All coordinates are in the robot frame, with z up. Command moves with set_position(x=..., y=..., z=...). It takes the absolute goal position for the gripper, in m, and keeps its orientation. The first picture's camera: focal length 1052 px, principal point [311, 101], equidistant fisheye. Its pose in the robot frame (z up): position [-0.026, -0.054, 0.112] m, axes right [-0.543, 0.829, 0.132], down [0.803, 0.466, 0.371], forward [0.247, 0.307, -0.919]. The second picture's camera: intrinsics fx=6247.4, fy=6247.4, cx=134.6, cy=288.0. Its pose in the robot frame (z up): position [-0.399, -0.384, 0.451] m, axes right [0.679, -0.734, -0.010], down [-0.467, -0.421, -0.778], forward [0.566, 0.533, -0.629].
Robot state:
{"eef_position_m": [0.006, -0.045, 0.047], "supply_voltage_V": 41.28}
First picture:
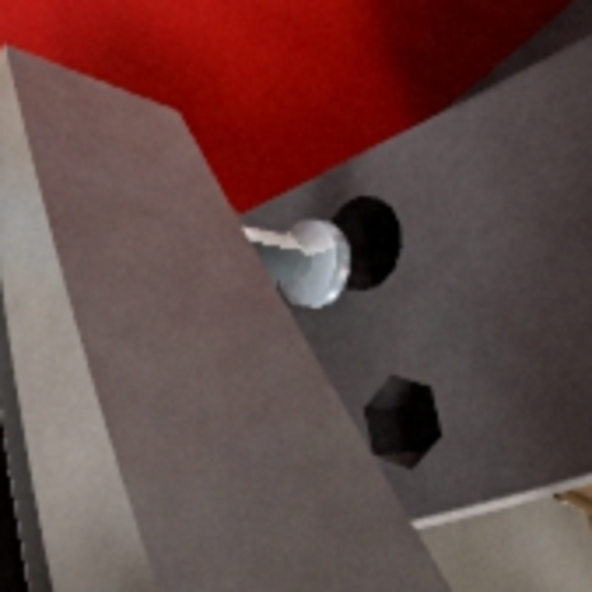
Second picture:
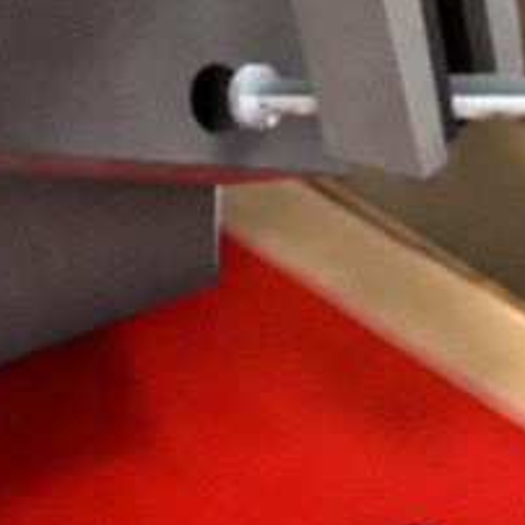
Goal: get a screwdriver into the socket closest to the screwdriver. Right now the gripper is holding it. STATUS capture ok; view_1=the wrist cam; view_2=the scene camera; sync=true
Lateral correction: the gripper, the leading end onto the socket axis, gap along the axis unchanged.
set_position(x=0.002, y=-0.044, z=0.049)
